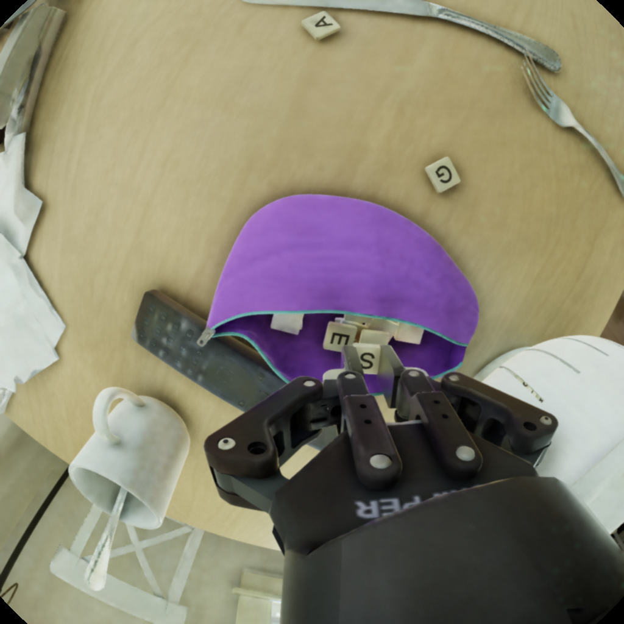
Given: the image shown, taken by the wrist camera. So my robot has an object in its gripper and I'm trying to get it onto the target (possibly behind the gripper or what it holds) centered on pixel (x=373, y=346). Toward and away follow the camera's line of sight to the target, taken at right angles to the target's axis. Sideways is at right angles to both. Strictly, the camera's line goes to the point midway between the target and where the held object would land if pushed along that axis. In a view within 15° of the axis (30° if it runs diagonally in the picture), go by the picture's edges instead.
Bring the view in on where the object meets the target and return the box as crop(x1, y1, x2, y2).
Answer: crop(310, 310, 410, 410)
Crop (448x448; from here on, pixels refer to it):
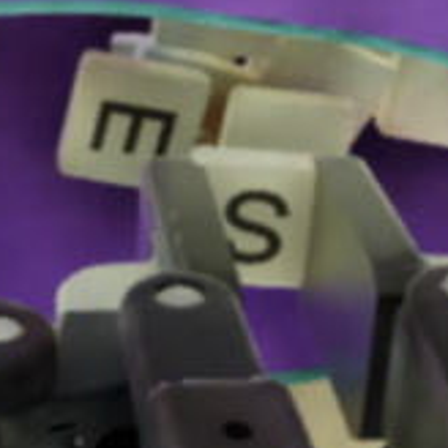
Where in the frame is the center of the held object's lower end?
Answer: (248, 209)
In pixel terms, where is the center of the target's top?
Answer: (285, 161)
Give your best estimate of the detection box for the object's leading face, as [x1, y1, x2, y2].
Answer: [168, 142, 330, 272]
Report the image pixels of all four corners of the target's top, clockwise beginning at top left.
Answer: (235, 96), (360, 109), (331, 221), (210, 210)
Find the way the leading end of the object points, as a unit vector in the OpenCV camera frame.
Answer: [0.01, -0.38, 0.92]
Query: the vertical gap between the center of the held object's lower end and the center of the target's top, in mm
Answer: 16.6 mm
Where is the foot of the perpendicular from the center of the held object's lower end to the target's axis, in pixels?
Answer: (307, 219)
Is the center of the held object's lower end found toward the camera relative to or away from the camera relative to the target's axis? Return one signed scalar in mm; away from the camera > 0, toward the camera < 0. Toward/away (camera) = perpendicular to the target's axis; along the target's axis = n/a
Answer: -4.6
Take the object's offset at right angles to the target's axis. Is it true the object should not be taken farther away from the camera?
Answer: No
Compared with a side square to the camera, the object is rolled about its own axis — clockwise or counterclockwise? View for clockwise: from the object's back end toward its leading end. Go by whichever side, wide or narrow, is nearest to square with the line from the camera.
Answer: clockwise
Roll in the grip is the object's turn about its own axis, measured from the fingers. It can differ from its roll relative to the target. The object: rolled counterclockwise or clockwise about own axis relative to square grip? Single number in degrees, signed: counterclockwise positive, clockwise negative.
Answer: -5
